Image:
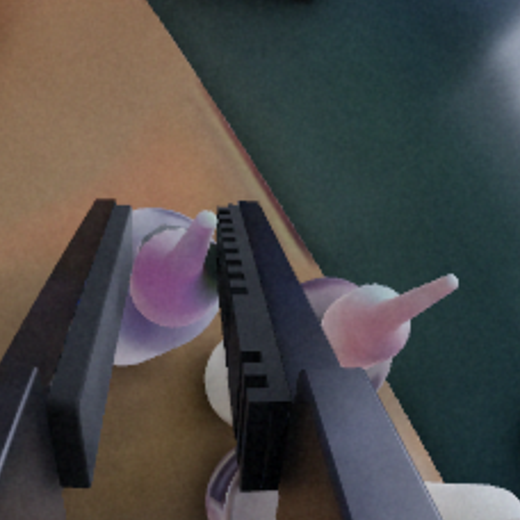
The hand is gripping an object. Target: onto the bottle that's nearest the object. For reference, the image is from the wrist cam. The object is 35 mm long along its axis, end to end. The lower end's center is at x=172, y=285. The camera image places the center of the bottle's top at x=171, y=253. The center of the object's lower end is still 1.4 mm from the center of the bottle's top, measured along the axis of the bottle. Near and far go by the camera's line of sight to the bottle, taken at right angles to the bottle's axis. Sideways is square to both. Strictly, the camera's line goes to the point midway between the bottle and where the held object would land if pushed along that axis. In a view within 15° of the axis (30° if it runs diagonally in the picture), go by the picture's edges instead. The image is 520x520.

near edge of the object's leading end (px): x=153, y=324
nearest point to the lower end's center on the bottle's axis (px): x=172, y=251
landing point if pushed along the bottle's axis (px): x=171, y=287
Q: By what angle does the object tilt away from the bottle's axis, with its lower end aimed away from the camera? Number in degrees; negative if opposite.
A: 0
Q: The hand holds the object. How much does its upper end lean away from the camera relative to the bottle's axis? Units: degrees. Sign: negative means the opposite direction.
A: 0
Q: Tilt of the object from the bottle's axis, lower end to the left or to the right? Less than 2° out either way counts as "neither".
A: neither
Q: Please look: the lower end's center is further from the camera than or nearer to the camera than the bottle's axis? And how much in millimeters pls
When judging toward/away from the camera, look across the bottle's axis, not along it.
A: nearer, 6 mm
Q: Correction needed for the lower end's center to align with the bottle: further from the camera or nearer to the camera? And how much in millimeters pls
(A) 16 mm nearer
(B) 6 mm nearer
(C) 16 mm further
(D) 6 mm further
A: D
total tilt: 1°
